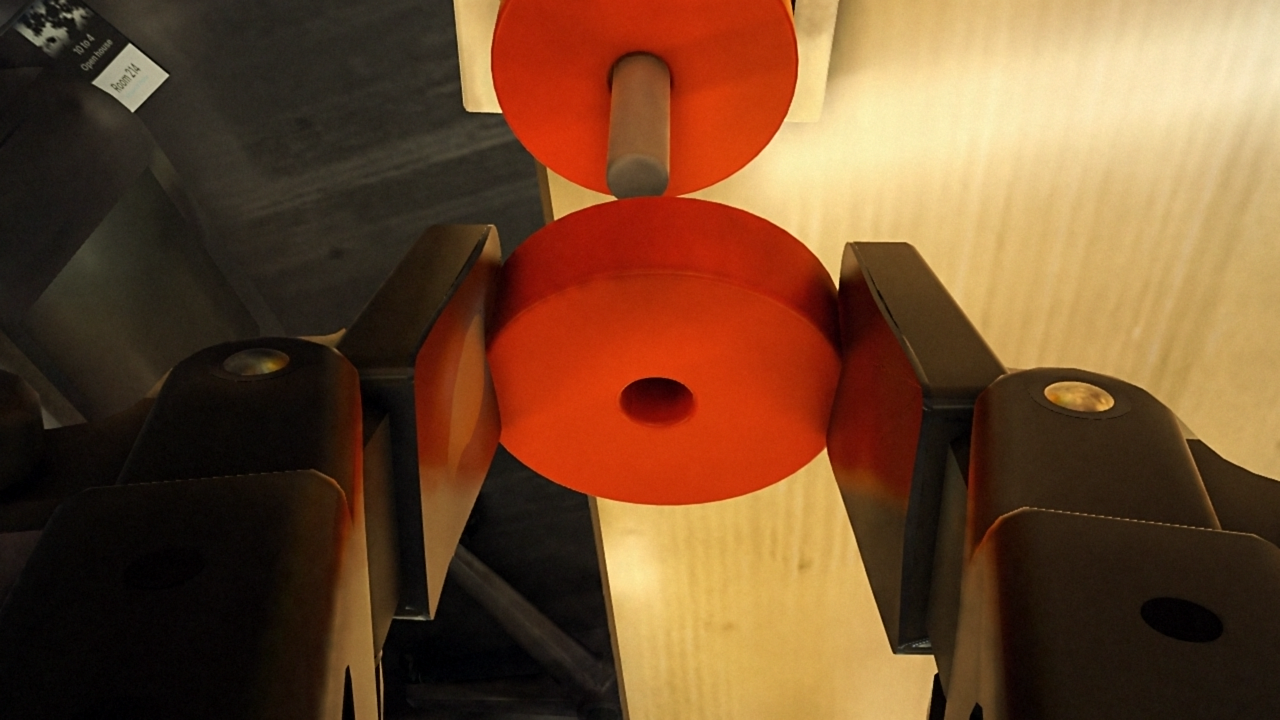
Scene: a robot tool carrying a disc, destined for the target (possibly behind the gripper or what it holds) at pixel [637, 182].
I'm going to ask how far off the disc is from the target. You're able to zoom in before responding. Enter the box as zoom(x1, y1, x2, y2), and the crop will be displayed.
zoom(290, 90, 870, 670)
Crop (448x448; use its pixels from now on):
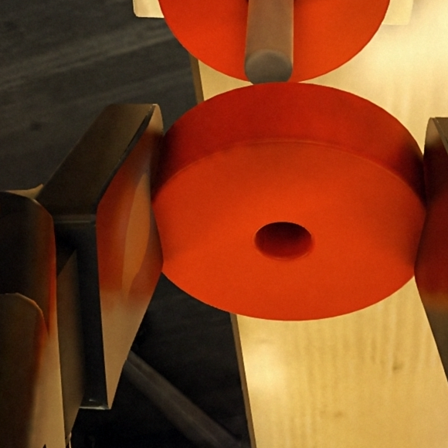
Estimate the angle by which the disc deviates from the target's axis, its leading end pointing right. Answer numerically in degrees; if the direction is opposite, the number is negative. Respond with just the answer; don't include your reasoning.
1
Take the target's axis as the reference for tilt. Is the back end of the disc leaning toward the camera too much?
No
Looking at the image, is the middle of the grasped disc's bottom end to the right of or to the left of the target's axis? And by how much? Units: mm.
3 mm right
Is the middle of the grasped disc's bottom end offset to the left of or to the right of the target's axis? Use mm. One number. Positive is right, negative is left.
3
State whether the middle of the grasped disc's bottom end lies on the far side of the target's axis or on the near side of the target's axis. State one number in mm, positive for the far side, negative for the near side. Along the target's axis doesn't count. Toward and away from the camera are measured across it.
9
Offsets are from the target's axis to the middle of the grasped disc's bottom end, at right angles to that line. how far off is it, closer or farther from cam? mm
farther, 9 mm
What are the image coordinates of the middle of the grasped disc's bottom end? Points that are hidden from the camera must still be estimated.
(288, 183)
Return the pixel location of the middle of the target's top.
(268, 71)
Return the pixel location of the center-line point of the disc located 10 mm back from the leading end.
(287, 241)
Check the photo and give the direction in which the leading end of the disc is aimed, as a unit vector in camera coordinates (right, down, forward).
[0.04, -0.76, 0.65]
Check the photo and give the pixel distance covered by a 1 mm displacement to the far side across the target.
5.9
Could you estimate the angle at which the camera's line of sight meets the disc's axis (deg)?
48
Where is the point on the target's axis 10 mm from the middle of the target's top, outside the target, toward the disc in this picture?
(266, 115)
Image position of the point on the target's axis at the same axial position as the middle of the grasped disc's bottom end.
(266, 132)
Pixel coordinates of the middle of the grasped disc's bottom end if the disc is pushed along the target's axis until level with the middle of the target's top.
(289, 120)
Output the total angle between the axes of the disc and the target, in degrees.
6
